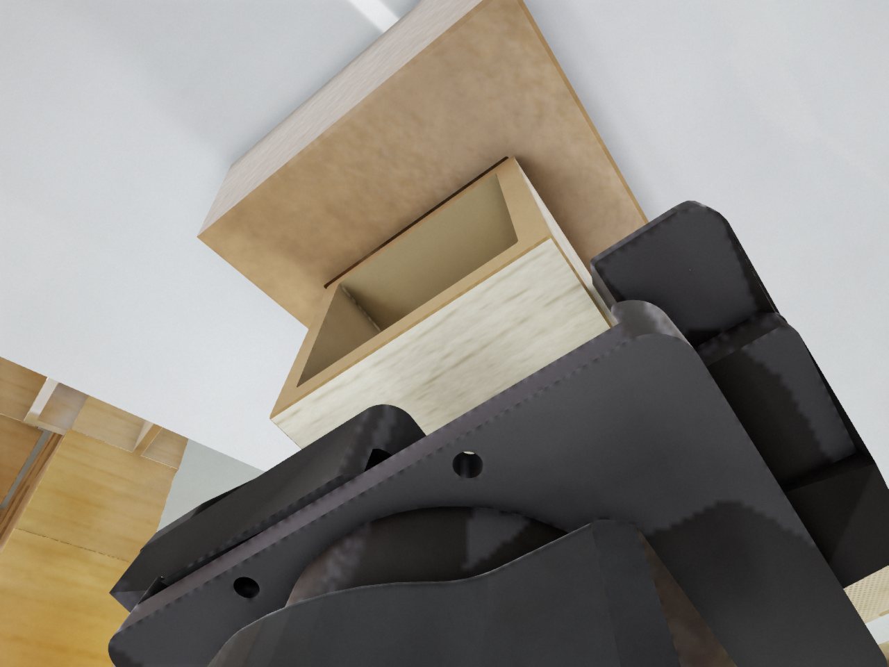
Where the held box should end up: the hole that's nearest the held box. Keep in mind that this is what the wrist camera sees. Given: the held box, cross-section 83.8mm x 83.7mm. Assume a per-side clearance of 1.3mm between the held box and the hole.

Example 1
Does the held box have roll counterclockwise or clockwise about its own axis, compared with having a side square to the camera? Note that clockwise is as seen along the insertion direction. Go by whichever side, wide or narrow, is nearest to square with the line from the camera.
counterclockwise
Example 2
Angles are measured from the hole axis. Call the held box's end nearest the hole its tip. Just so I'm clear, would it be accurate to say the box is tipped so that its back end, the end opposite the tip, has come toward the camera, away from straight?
Yes
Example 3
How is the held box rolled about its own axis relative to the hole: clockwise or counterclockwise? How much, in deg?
clockwise, 1°
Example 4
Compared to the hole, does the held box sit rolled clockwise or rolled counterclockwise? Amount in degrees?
clockwise, 1°
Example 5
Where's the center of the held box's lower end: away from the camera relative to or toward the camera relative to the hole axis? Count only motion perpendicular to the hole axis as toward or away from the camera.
toward
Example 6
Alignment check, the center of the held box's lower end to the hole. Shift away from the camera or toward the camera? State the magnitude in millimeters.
away, 3.9 mm
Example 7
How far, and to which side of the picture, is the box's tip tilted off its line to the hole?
2° to the right
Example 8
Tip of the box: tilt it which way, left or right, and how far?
2° to the left
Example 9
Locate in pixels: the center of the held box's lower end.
(479, 309)
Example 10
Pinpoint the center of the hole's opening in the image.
(474, 297)
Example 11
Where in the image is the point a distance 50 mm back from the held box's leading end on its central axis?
(487, 379)
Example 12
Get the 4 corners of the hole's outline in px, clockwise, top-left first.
(322, 286), (507, 155), (614, 308), (450, 400)
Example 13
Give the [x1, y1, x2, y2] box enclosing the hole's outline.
[322, 155, 614, 400]
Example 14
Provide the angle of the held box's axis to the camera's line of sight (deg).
26°
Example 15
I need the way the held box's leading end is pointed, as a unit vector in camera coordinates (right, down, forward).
[0.00, -0.47, 0.88]
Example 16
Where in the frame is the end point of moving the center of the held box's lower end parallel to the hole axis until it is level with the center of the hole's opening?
(475, 289)
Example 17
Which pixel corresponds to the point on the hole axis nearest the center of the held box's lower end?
(478, 317)
